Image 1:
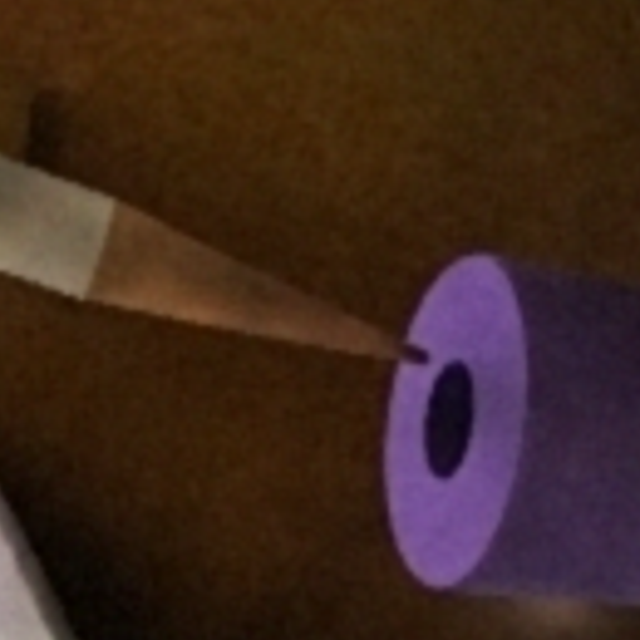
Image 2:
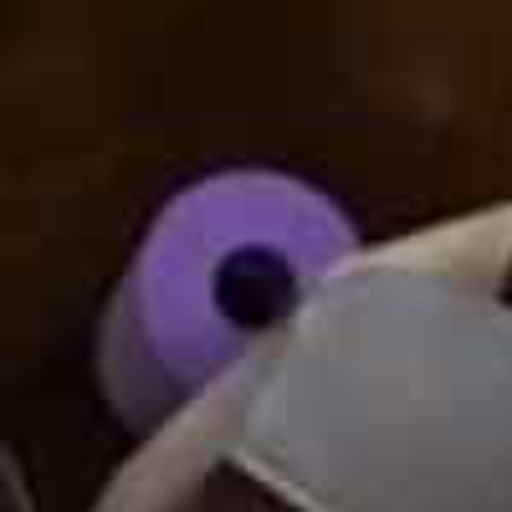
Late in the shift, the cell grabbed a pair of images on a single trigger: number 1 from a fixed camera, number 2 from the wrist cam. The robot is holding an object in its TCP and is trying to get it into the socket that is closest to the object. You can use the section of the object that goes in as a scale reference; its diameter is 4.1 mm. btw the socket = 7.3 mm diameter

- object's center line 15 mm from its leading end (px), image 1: (193,281)

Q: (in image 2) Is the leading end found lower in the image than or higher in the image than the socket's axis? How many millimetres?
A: 2.4 mm lower

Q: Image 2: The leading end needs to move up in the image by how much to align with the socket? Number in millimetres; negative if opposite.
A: 2.4
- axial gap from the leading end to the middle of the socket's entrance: 1.8 mm
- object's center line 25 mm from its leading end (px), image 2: (372,290)
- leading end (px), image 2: (284,312)
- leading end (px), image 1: (427,359)
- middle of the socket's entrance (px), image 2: (254,286)
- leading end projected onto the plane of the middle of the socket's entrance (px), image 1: (454,364)
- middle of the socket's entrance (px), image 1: (448,419)
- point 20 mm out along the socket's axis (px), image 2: (293,243)
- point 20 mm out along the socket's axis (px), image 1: (123,365)
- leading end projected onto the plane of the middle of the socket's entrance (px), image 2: (281,315)

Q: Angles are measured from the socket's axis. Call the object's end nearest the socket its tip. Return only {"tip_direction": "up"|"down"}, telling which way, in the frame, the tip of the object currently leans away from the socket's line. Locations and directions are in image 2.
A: {"tip_direction": "up"}

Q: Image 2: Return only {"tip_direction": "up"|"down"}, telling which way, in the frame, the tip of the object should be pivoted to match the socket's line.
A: {"tip_direction": "down"}

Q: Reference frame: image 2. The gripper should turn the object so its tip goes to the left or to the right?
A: So the tip goes to the right.

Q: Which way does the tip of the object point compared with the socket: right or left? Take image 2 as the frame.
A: Left

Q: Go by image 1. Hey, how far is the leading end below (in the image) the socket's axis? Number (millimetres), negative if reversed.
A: -3.4
